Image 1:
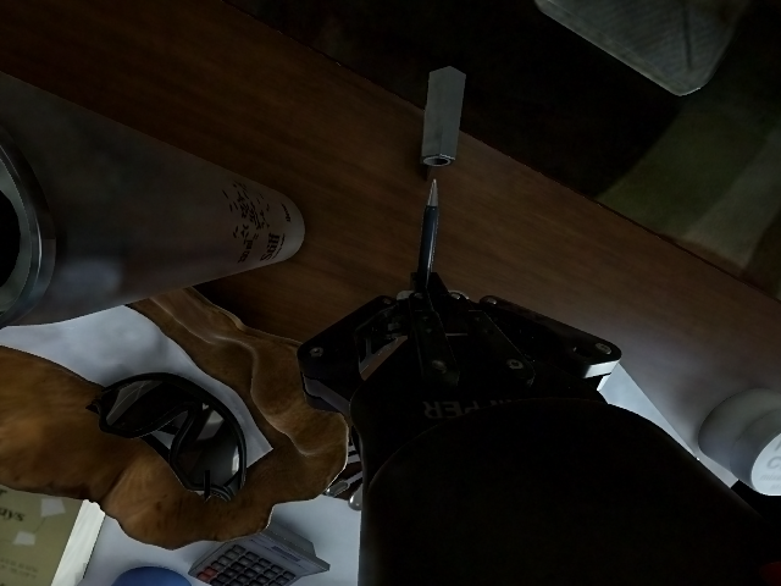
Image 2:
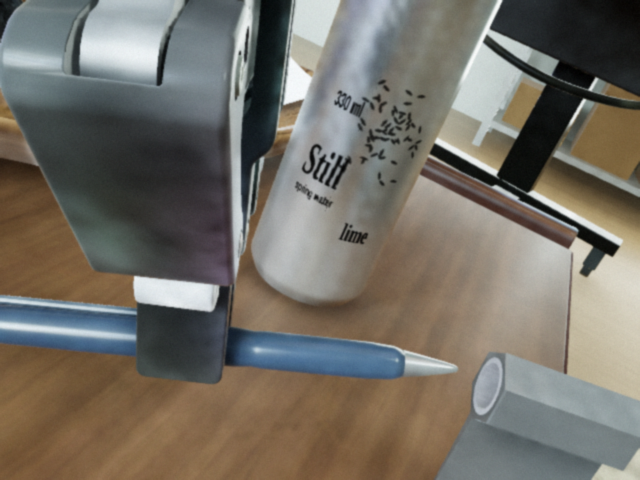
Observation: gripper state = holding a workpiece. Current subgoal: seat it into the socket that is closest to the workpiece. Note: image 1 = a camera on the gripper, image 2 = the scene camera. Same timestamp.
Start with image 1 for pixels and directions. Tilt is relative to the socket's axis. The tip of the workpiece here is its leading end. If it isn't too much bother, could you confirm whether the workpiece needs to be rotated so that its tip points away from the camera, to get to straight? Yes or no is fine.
Yes
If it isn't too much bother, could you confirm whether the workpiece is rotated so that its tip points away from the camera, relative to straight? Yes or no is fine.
No
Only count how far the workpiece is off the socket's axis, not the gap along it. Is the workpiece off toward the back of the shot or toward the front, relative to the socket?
Toward the front
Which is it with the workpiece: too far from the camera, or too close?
Too close to the camera, 1.7 mm.
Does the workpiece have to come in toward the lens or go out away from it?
out
